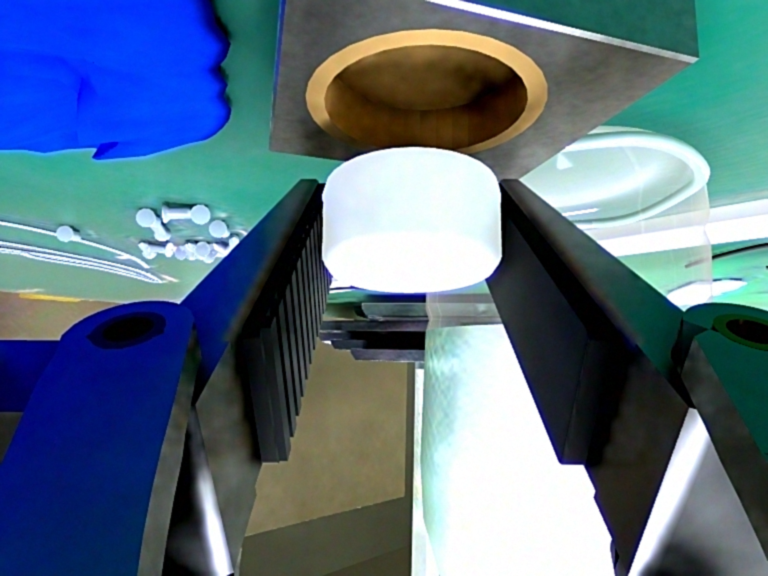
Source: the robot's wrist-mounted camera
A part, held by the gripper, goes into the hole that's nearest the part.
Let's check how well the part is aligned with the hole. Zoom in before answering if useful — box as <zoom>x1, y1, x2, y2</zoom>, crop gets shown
<zoom>290, 0, 660, 370</zoom>
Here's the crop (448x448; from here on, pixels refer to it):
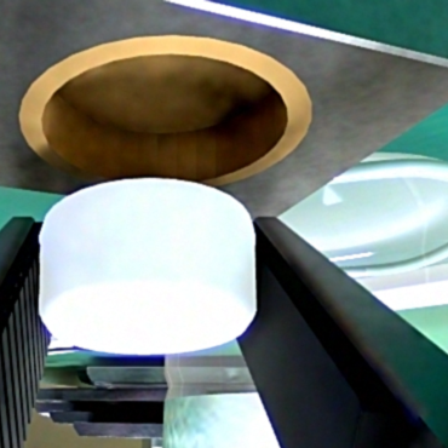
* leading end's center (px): [145, 233]
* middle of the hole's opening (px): [162, 132]
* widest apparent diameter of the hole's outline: 246 px
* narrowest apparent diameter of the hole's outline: 130 px
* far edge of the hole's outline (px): [160, 184]
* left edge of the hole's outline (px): [43, 133]
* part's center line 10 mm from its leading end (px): [146, 288]
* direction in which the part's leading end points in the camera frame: [0.01, -0.97, 0.26]
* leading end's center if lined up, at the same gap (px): [161, 205]
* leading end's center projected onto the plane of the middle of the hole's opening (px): [147, 168]
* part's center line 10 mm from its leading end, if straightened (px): [144, 290]

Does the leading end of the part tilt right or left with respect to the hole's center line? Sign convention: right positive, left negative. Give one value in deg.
-1.5

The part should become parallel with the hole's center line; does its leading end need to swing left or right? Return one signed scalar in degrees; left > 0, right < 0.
-1.5

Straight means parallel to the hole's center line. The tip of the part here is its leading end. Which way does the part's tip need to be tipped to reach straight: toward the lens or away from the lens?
Toward the lens, by 6.1°.

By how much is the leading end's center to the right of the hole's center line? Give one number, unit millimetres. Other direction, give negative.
-2.4

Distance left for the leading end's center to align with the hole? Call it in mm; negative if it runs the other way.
-2.4

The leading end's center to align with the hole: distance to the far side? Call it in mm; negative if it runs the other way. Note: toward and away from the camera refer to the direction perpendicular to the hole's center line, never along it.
-11.9
